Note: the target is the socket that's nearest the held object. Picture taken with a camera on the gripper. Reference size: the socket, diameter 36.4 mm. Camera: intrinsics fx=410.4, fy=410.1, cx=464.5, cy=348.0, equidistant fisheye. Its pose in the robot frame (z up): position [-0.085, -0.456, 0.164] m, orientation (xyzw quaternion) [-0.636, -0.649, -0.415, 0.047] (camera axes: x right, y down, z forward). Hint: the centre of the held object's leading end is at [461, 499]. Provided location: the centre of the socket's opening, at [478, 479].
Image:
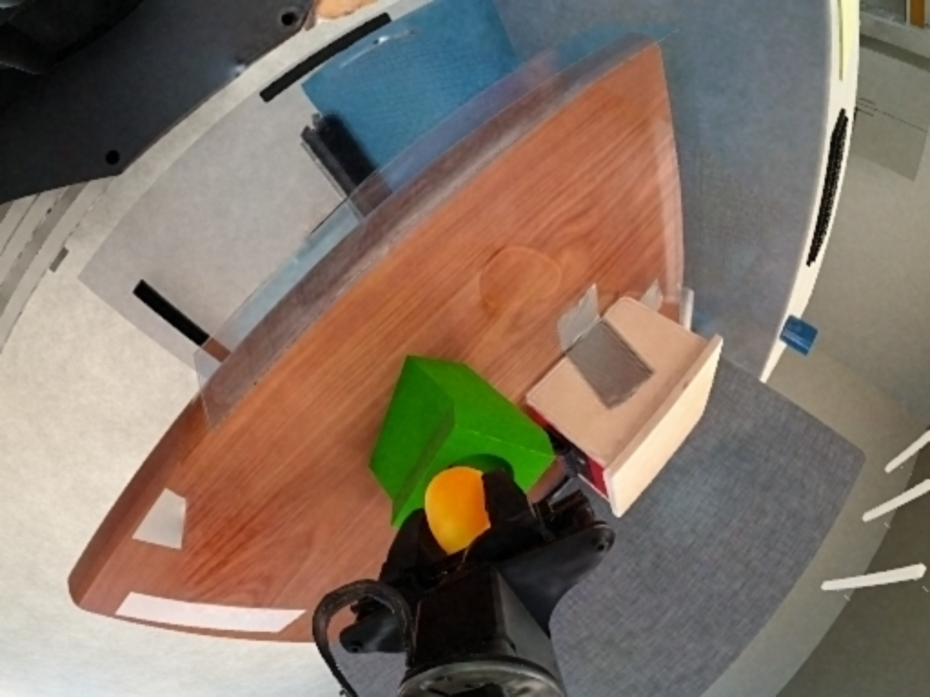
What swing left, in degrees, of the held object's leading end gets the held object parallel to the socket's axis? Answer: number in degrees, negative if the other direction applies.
1

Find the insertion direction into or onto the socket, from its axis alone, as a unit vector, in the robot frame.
[0.00, 0.54, -0.84]

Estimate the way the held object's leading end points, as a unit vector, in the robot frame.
[0.41, 0.60, -0.68]

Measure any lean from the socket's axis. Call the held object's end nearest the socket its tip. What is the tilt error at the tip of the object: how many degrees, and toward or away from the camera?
26° away from the camera

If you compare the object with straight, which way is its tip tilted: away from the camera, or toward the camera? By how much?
Away from the camera, 26 degrees

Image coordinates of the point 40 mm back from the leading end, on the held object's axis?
[461, 540]

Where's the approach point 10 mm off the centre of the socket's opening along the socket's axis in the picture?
[480, 494]

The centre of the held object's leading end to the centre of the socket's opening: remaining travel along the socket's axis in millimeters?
11.1 mm

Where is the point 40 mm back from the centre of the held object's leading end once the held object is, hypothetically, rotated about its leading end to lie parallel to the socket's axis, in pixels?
[467, 569]

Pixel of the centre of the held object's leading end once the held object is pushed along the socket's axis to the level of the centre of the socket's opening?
[460, 482]
